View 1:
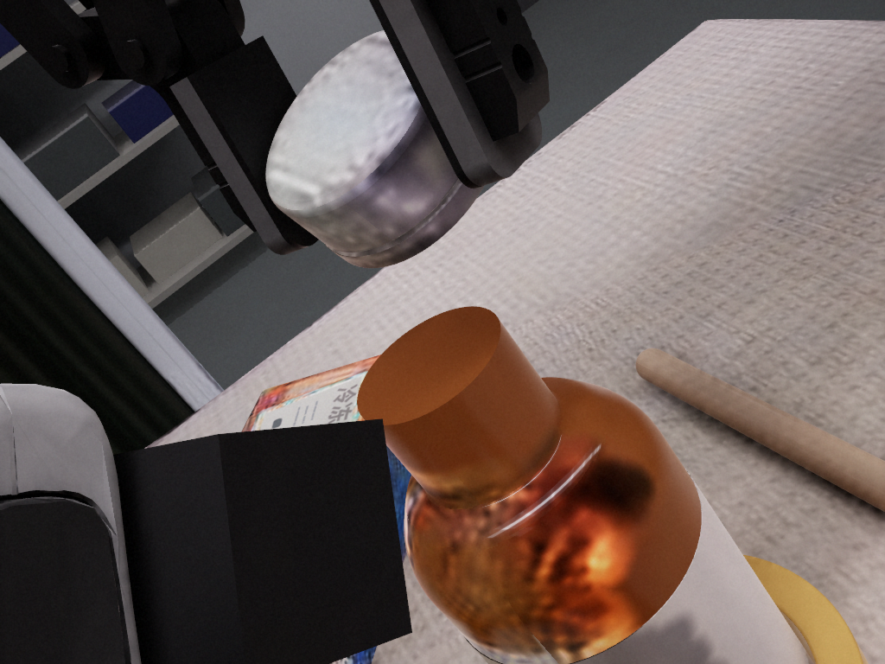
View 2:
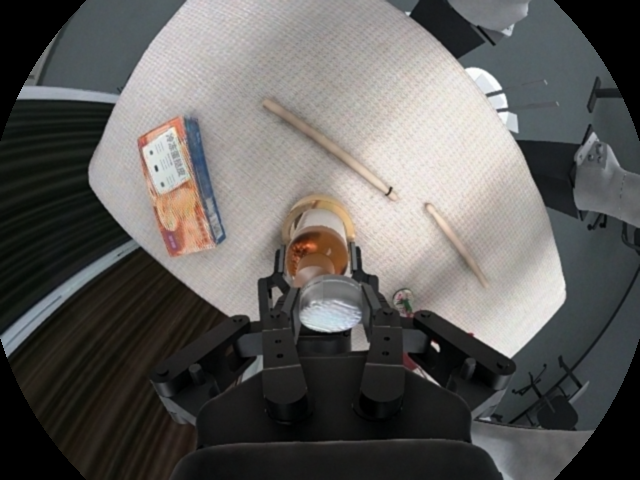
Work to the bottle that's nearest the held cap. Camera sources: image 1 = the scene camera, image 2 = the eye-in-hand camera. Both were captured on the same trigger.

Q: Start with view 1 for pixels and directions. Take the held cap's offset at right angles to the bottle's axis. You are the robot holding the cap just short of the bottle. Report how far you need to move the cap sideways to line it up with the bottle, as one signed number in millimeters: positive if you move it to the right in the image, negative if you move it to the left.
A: -18.5 mm
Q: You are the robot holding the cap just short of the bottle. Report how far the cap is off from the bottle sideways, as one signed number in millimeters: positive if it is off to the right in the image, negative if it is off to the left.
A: +18.5 mm
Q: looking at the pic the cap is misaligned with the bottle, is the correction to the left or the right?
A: to the left
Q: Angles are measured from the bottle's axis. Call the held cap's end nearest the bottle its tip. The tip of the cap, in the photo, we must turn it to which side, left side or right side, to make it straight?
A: left
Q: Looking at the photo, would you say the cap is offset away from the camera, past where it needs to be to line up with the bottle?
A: Yes
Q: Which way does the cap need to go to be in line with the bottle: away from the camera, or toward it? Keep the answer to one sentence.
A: It needs to go toward the camera.
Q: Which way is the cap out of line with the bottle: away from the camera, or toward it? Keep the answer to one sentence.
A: It is out of line away from the camera.
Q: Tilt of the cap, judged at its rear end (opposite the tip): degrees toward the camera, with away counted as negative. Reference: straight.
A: 15°
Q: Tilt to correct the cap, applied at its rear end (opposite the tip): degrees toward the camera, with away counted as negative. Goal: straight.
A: -15°
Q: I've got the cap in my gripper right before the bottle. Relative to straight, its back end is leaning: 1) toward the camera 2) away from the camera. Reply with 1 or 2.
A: 1
